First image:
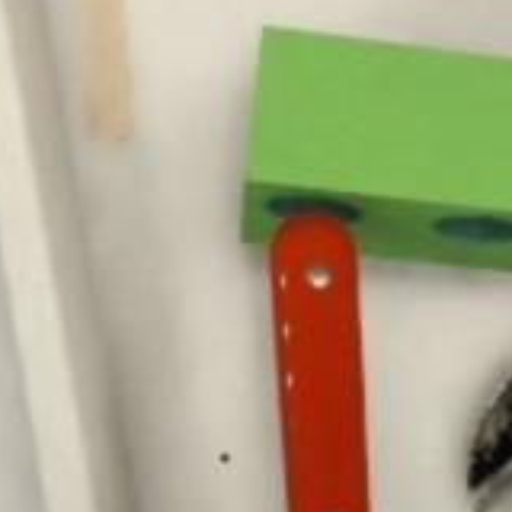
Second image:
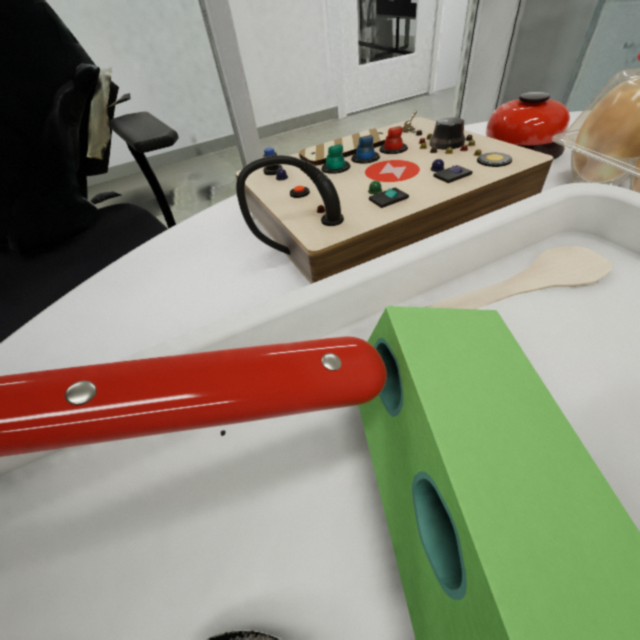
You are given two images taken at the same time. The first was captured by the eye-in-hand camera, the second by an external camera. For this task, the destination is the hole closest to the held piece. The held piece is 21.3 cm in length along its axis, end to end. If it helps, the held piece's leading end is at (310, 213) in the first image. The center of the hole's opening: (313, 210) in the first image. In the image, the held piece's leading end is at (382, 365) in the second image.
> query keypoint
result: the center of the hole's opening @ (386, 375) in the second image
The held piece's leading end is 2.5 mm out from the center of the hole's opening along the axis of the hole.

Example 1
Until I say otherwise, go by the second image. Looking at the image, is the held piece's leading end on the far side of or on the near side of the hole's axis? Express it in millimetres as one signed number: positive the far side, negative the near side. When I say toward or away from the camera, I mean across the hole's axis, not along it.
-2.8
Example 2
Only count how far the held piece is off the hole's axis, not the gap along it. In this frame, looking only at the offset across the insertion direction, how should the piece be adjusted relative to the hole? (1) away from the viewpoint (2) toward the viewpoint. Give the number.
1
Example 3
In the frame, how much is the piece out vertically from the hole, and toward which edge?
2.8 mm, toward the top edge
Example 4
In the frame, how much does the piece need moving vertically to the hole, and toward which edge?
2.8 mm, toward the bottom edge
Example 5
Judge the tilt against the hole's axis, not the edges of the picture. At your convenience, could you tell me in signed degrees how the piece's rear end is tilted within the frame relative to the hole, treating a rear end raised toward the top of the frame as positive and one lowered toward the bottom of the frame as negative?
-6°
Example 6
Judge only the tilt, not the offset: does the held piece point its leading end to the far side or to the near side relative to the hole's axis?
Far side
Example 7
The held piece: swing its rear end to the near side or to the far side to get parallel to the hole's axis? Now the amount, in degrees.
Far side, 6°
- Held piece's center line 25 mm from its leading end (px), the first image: (316, 323)
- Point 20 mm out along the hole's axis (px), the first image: (306, 296)
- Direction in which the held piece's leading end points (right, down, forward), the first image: [-0.07, -0.92, 0.39]
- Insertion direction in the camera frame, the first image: [0.06, -0.92, 0.38]
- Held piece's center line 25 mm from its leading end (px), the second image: (293, 376)
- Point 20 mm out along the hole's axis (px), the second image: (317, 377)
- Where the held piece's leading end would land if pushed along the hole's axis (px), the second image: (390, 365)
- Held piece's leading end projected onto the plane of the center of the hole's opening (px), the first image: (311, 202)
